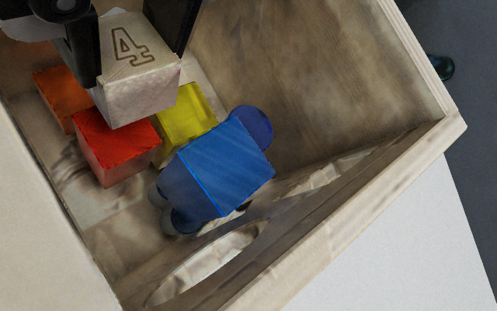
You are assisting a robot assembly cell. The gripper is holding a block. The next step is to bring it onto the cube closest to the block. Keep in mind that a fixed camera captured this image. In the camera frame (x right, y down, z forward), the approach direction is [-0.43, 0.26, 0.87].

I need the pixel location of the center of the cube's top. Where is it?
(119, 128)
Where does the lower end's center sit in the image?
(129, 92)
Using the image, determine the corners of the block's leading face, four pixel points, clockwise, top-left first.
(78, 78), (143, 59), (176, 106), (112, 131)
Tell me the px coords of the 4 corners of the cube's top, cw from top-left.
(69, 113), (132, 90), (163, 142), (104, 171)
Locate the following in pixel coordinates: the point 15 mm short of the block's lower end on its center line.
(126, 68)
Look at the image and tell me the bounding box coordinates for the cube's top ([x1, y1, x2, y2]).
[69, 90, 163, 171]
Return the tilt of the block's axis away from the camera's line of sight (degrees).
38
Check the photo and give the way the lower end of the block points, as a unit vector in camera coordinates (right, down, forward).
[-0.29, 0.45, 0.84]
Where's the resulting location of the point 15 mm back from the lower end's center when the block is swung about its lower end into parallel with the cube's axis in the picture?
(131, 75)
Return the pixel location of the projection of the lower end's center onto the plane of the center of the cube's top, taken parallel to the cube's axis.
(127, 104)
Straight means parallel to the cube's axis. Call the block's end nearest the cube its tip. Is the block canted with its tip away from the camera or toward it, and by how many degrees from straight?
Tip toward the camera, 11°
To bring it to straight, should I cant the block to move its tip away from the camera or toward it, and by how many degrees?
Tip away from the camera, 11°
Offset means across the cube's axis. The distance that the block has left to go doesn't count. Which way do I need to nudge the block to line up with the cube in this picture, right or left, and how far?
Left, 2.1 mm
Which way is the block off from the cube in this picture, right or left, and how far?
Right, 2.1 mm
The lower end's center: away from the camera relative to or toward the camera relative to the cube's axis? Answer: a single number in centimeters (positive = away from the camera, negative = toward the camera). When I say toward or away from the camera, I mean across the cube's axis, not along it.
1.28
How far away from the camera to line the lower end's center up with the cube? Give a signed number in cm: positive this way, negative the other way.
-1.28
